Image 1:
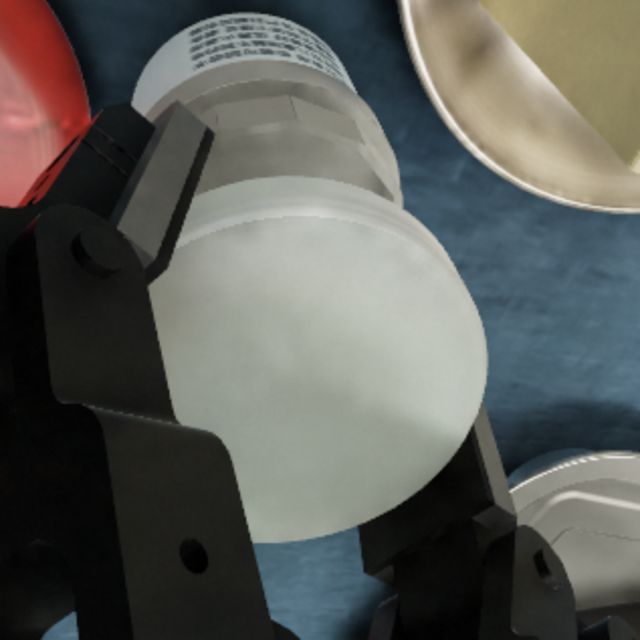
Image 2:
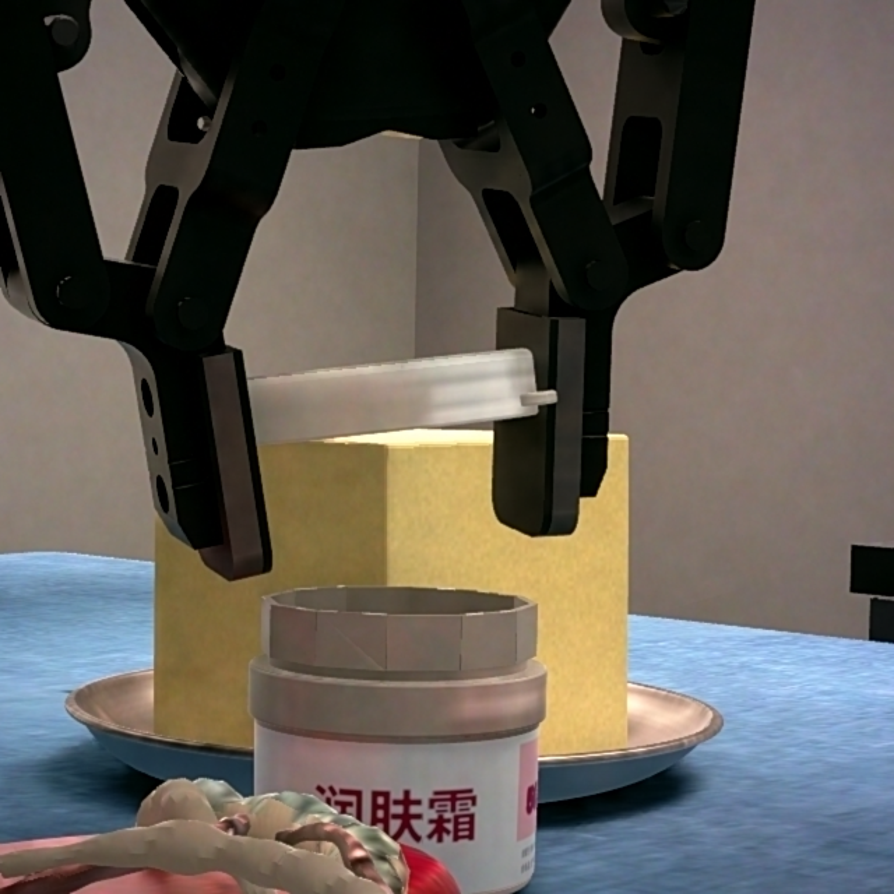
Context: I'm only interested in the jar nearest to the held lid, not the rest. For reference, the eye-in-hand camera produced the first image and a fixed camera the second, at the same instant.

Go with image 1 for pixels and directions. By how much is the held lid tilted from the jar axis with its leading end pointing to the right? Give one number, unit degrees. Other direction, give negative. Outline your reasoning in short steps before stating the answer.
Leading end at (281, 348)
10 mm back along its center line: (289, 394)
If it were straight, that would be at (292, 401)
The difference has a component of 1.5 px to the left
At about 7.85 px/mm, that's 1.5 / 7.85 = 0.2 mm
Its back end leans asin(0.2 / 10) = 1° that way, so its leading end points to the right
Answer: 1
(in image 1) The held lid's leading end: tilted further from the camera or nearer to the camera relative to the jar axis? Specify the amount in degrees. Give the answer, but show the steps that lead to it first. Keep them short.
Leading end at (281, 348)
10 mm back along its center line: (289, 394)
If it were straight, that would be at (292, 401)
The difference has a component of 6.9 px nearer to the camera
At about 5.45 px/mm, that's 6.9 / 5.45 = 1.3 mm
Its back end leans asin(1.3 / 10) = 7° that way, so its leading end points further from the camera
Answer: 7 degrees further
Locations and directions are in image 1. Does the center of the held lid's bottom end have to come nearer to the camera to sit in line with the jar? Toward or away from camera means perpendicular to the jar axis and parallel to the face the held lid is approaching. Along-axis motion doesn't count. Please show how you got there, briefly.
Image 1: leading end at (281, 348), jar at (272, 243)
Image 2: leading end at (382, 430), jar at (398, 599)
Let g be the gap along the axis, d the offset away from image 1's camera, and s the offset to the right in image 1
s ≈ -1.9 mm
In image 1 it looks 14.5 mm out along the axis: 0.59 g + 0.81 d + 0.01 s = 14.5
In image 2 it looks 28.1 mm out along the axis: 0.99 g - 0.03 d + 0.1 s = 28.1
Solving: g = 28.5 mm, d = -2.8 mm
Answer: No
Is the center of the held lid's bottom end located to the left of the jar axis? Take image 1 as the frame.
Yes
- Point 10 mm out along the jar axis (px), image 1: (280, 279)
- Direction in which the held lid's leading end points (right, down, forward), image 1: [-0.14, -0.47, 0.87]
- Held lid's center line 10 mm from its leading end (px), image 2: (375, 370)
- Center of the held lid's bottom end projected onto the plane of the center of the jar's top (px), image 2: (379, 599)
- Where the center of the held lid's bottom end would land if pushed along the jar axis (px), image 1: (258, 232)
